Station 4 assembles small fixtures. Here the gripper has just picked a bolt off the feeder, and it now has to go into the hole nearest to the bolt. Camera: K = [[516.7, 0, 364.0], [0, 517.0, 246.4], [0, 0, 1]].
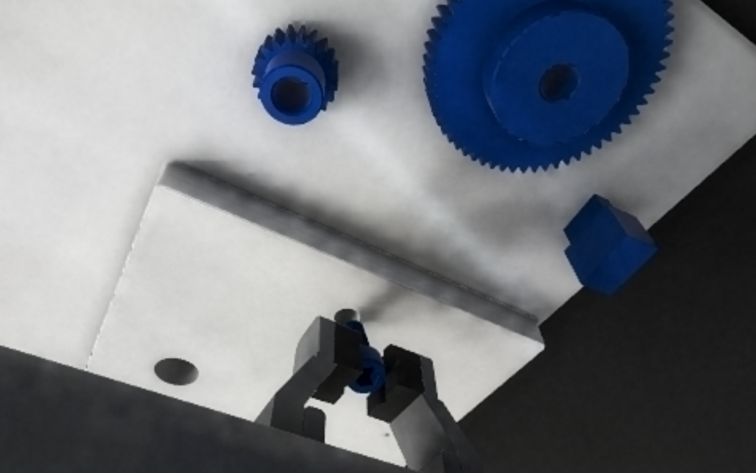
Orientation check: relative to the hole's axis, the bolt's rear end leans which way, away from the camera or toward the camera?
Toward
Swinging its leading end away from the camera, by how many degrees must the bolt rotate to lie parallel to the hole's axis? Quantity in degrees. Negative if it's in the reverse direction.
-18
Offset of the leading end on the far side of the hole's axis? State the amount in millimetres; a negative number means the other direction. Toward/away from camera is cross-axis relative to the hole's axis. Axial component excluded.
1
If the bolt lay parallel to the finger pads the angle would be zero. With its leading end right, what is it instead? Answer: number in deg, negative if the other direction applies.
0
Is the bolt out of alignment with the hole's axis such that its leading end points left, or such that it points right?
Left
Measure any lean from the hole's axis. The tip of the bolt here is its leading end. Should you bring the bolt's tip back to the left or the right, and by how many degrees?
The right, 8°
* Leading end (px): [352, 329]
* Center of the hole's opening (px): [347, 317]
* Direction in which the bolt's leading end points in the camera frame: [-0.17, -0.36, 0.92]
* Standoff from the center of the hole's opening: 5 mm
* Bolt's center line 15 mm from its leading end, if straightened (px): [352, 363]
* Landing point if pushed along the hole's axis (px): [352, 319]
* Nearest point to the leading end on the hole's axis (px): [347, 327]
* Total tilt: 19 deg
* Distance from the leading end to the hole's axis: 2 mm
